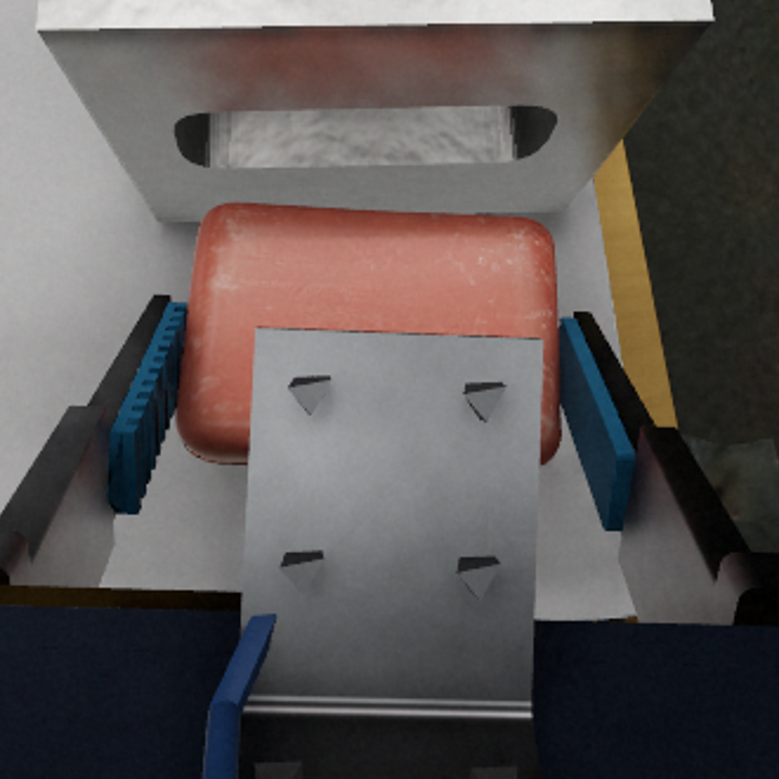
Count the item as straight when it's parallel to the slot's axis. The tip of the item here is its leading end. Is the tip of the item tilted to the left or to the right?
The tip is tilted to the right.
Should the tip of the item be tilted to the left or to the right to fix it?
The tip should be tilted to the left.
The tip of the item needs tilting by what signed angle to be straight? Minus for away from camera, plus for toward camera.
+4.7°
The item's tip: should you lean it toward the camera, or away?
toward
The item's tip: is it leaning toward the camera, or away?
away
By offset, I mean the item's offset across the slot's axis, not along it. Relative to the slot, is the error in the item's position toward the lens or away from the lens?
Away from the lens
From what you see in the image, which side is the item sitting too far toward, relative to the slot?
The right
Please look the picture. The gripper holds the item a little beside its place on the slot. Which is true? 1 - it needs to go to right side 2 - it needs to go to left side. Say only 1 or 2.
2
